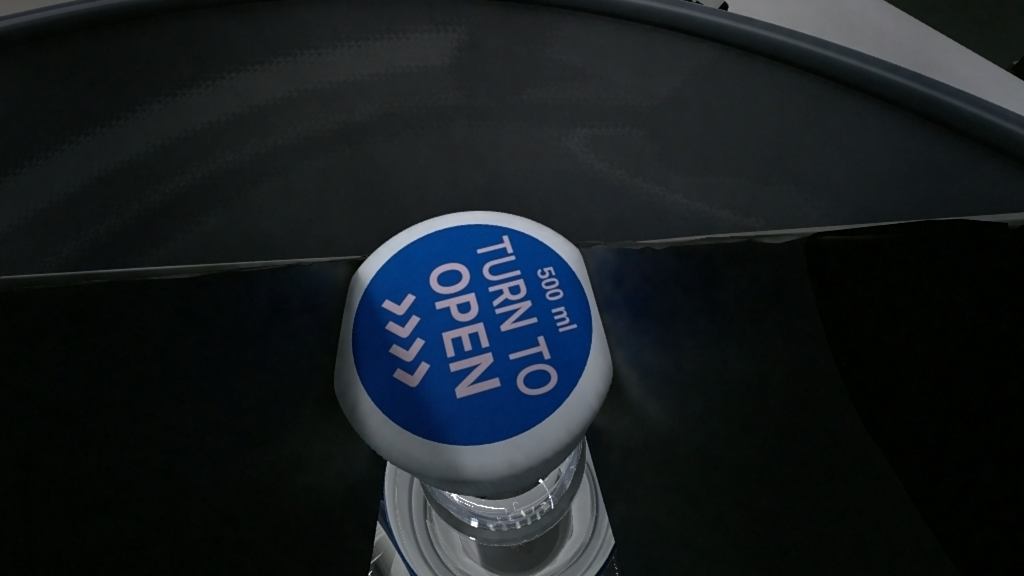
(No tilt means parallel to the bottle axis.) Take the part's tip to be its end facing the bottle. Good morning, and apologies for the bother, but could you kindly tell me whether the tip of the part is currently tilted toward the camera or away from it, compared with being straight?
Away
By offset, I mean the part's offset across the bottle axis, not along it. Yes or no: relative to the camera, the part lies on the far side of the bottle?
Yes
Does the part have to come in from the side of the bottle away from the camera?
Yes
